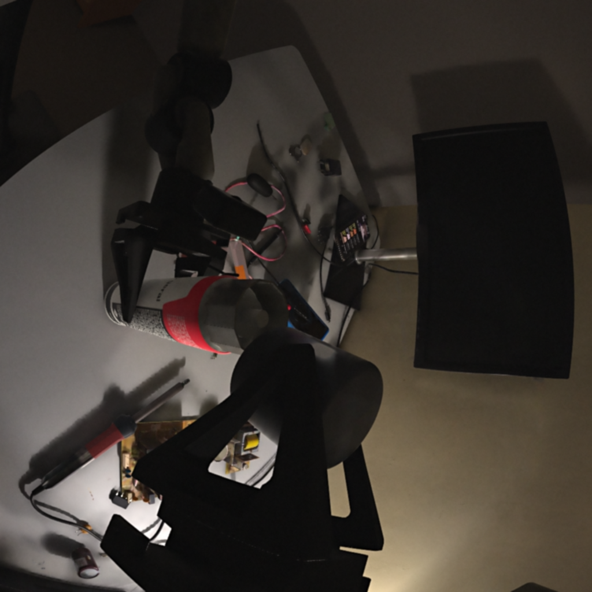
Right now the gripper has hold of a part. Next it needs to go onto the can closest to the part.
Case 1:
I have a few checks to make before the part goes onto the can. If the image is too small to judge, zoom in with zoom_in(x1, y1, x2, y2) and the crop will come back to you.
zoom_in(80, 230, 380, 530)
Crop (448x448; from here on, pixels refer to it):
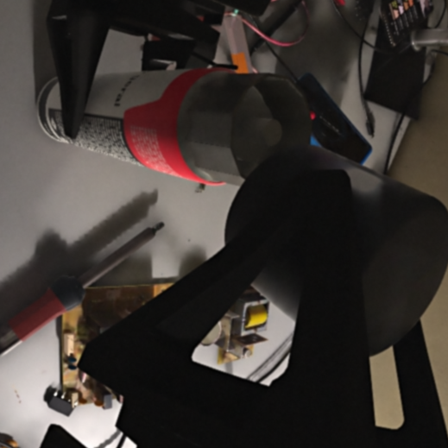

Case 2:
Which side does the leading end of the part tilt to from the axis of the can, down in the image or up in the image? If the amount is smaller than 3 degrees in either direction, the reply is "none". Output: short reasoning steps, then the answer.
Leading end at (291, 217)
50 mm back along its center line: (403, 285)
If it were straight, that would be at (423, 247)
The difference has a component of 38.6 px down in the image
At about 3.44 px/mm, that's 38.6 / 3.44 = 11.2 mm
Its rear end leans asin(11.2 / 50) = 13° that way, so its leading end points up in the image
Final answer: Up

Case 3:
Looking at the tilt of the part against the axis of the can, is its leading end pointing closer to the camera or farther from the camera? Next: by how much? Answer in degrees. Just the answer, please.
Farther, 7 degrees

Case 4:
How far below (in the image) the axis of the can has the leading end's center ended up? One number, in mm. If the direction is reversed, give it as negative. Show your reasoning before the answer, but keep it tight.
Leading end at (291, 217), can at (275, 132)
Gap along the axis ≈ 22.2 mm
Pushed straight on, it lands at (247, 206)
Its miss has a component of 78.0 px down in the image
Scale that way ≈ 2.57 px/mm
Offset = 78.0 / 2.57 = 30.4 mm
Final answer: 30.4

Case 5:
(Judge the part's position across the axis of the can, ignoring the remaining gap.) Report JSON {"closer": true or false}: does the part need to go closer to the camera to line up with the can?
{"closer": false}
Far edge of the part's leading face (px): (340, 222)
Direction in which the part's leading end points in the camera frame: [-0.67, -0.21, 0.72]
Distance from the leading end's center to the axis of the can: 31.4 mm
